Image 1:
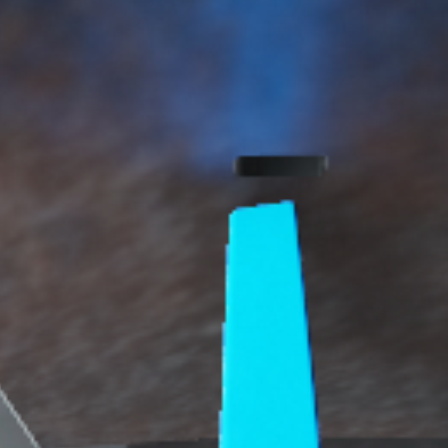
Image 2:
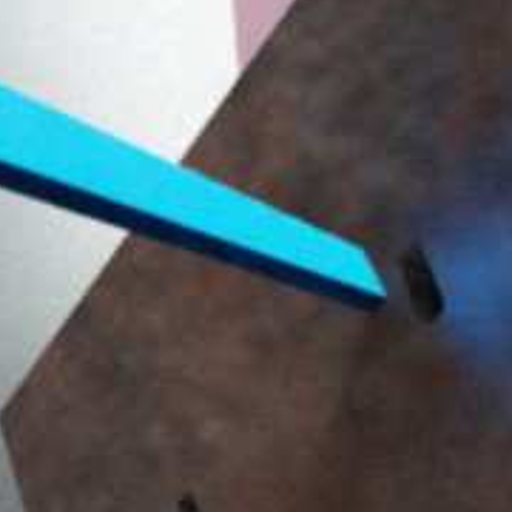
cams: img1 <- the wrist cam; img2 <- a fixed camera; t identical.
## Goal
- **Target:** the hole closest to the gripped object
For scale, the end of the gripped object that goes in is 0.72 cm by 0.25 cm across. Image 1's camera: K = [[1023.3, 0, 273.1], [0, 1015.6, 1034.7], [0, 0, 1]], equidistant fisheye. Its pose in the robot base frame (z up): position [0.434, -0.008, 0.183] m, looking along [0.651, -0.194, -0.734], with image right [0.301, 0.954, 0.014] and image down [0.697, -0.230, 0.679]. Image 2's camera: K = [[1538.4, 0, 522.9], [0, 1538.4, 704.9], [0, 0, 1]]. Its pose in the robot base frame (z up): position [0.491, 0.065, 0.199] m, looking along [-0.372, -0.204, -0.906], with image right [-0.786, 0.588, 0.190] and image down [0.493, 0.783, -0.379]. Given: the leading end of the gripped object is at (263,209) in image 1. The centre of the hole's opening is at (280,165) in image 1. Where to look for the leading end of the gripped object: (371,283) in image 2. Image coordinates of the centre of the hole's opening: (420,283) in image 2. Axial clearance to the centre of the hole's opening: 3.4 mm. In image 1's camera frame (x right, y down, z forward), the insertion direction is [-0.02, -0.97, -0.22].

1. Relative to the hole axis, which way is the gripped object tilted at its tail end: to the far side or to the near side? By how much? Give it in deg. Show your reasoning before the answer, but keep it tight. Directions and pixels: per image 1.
Leading end at (263,209)
20 mm back along its center line: (268,370)
If it were straight, that would be at (268,388)
The difference has a component of 14.9 px to the near side
At about 4.45 px/mm, that's 14.9 / 4.45 = 3.3 mm
Its tail end leans asin(3.3 / 20) = 9° that way, so its leading end points to the far side
=> 9° to the near side

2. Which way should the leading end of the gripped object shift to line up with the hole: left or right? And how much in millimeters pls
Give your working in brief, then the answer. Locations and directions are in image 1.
Leading end at (263,209), hole at (280,165)
Gap along the axis ≈ 3.4 mm
Pushed straight in, it lands at (263,182)
Its miss has a component of 17.8 px left
Scale that way ≈ 11.0 px/mm
Offset = 17.8 / 11.0 = 1.6 mm
=> 1.6 mm right

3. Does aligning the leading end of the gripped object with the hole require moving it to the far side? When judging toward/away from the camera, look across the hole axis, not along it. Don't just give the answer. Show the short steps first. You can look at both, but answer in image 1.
Image 1: leading end at (263,209), hole at (280,165)
Image 2: leading end at (371,283), hole at (420,283)
Let g be the gap along the axis, d the offset away from image 1's camera, and s the offset to the right in image 1
s ≈ -1.6 mm
In image 1 it looks 4.4 mm out along the axis: 0.81 g + 0.59 d + 0.01 s = 4.4
In image 2 it looks 1.0 mm across the axis (down is positive): 0.73 d + 0.68 s = 1.0
Solving: g = 3.4 mm, d = 2.9 mm
=> no

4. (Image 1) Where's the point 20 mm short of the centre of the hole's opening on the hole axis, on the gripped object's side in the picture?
(286,341)

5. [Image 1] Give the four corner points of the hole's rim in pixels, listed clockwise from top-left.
(233,156), (327,155), (325,176), (234,177)

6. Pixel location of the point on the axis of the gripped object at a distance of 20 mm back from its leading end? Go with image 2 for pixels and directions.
(213,220)

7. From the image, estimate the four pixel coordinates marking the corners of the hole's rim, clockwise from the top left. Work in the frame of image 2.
(417,236), (446,307), (423,330), (396,260)

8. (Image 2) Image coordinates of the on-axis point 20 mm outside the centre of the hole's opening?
(246,245)

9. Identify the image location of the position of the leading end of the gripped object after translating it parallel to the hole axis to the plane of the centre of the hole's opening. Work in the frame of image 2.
(398,289)

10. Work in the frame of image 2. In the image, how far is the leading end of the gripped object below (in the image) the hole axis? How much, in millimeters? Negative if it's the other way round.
1.0

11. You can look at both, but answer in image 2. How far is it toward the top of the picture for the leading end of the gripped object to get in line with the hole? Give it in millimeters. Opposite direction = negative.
1.0

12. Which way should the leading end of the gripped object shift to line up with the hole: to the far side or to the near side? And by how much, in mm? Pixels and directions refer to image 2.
3.1 mm to the near side

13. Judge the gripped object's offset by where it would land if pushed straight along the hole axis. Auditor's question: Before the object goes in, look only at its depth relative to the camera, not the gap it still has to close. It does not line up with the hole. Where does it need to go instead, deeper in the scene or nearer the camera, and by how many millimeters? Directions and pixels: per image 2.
Nearer the camera, 3.1 mm
